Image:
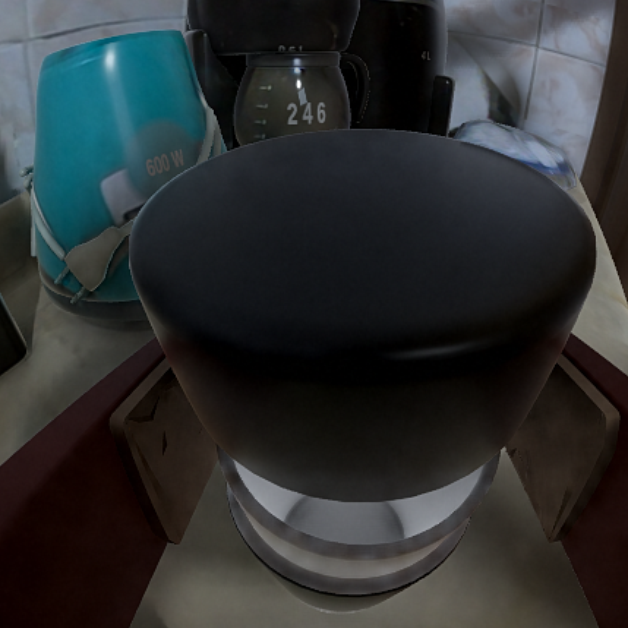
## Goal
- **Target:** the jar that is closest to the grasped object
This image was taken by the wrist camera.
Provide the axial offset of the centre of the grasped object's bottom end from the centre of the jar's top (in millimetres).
8.2 mm
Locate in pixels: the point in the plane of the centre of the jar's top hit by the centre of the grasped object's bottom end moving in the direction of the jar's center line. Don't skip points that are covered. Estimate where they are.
(358, 368)
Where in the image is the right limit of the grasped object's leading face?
(531, 337)
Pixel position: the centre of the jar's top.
(361, 412)
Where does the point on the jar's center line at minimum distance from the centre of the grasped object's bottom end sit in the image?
(365, 377)
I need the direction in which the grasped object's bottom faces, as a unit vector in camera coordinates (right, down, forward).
[0.01, 0.82, 0.58]
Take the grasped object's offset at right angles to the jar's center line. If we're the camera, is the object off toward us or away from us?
away from us
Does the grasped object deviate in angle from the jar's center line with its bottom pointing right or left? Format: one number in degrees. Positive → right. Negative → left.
4
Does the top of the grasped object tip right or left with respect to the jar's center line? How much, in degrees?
Left, 4 degrees
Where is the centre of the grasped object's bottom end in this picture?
(362, 331)
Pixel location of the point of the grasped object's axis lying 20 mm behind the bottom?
(362, 199)
